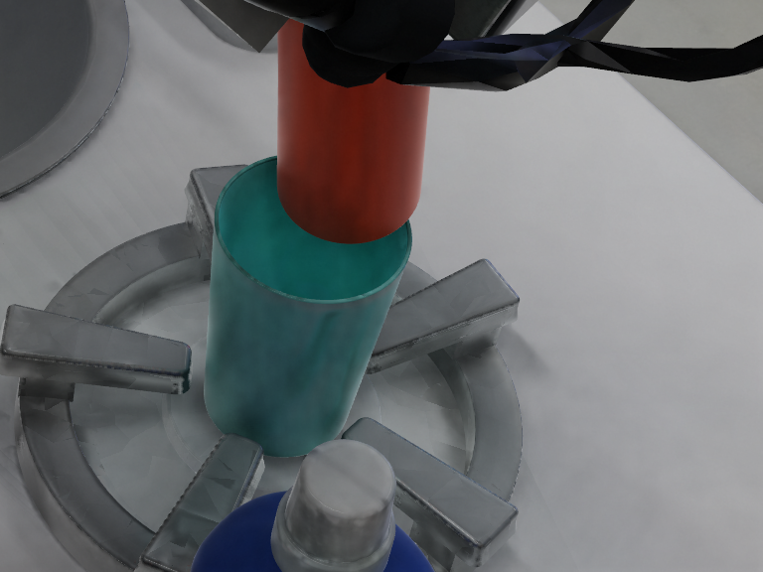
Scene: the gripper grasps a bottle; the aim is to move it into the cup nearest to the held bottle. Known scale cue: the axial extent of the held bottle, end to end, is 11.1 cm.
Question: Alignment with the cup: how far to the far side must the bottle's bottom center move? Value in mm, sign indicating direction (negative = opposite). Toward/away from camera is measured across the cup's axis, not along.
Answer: -11
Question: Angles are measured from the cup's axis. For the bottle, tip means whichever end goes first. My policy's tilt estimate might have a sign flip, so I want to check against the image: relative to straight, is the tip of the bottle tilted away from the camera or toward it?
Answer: The tip is tilted away from the camera.
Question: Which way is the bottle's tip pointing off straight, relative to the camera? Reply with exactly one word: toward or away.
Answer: away
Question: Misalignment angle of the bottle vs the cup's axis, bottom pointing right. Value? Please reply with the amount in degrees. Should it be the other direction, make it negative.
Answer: 6
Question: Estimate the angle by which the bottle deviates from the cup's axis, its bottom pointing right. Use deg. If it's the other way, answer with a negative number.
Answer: 6
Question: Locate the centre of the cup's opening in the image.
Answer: (314, 226)
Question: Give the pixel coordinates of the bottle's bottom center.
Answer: (349, 184)
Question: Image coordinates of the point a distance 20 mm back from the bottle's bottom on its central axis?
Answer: (351, 134)
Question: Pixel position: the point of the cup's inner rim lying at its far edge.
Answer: (329, 159)
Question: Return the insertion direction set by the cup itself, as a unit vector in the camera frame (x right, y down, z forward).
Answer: [-0.17, 0.65, 0.74]
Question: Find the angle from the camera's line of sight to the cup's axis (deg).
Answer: 43
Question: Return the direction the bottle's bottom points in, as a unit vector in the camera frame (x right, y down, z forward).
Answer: [-0.03, 0.55, 0.83]
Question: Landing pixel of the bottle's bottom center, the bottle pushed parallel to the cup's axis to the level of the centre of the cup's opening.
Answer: (345, 199)
